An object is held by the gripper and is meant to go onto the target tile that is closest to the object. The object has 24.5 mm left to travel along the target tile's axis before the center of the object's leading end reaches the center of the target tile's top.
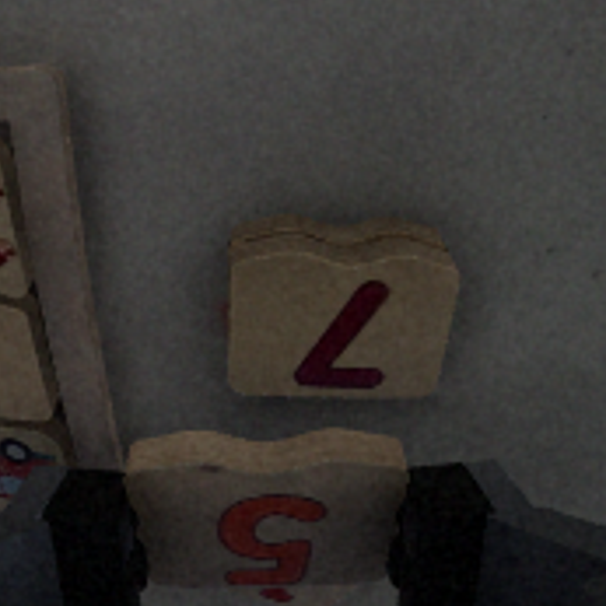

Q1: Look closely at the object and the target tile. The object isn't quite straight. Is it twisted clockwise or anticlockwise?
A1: anticlockwise
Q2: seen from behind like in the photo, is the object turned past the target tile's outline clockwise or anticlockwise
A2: anticlockwise
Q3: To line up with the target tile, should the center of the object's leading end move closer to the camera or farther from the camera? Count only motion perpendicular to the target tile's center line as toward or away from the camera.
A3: Closer
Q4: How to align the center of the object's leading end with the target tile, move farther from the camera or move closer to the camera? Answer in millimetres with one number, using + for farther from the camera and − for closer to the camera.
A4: -11
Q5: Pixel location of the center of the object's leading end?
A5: (266, 500)
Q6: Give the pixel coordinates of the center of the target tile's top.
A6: (341, 331)
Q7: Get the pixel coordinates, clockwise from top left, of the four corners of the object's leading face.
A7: (125, 427), (404, 423), (383, 552), (152, 556)
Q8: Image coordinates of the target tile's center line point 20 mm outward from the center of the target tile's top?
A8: (354, 417)
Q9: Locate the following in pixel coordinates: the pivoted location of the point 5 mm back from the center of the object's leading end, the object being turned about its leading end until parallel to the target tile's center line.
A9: (266, 528)
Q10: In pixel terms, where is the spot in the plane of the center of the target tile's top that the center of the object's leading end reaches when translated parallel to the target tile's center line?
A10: (267, 389)
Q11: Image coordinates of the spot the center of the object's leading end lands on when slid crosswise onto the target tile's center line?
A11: (357, 441)
